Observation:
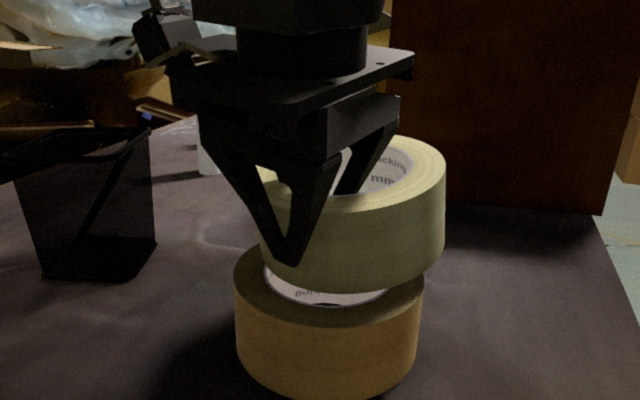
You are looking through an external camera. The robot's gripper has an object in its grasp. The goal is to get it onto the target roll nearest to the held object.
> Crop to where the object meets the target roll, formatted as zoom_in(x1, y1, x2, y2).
zoom_in(150, 30, 520, 400)
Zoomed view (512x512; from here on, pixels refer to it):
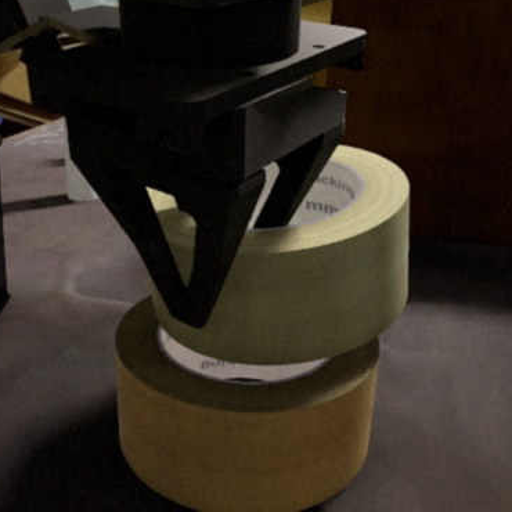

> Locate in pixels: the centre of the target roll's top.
[247, 331]

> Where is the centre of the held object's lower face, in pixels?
[278, 286]

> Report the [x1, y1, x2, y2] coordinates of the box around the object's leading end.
[154, 230, 407, 365]

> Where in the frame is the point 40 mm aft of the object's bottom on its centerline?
[271, 205]

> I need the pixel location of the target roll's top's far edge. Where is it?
[252, 275]

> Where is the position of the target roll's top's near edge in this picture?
[239, 412]

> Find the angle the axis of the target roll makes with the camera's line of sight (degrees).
60°

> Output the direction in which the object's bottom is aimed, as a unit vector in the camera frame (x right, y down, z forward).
[0.10, 0.89, 0.45]

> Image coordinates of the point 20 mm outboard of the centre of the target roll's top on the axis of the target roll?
[248, 290]

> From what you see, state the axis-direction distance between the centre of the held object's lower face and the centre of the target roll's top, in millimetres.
12.8 mm

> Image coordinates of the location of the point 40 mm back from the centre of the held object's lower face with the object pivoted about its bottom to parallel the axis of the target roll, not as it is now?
[283, 202]

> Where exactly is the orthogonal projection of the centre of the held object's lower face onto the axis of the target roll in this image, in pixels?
[248, 305]

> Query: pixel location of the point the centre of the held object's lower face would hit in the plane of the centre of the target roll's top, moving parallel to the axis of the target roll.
[277, 312]

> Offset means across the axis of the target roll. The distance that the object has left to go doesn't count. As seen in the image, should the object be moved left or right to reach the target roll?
Left

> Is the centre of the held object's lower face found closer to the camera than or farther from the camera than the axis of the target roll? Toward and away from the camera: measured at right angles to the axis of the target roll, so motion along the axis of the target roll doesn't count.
farther

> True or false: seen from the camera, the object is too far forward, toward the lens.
False

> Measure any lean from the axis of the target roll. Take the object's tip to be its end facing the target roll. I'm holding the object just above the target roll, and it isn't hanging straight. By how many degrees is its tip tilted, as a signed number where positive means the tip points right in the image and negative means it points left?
7°

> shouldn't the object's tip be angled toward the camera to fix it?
yes

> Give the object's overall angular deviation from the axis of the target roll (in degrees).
9°
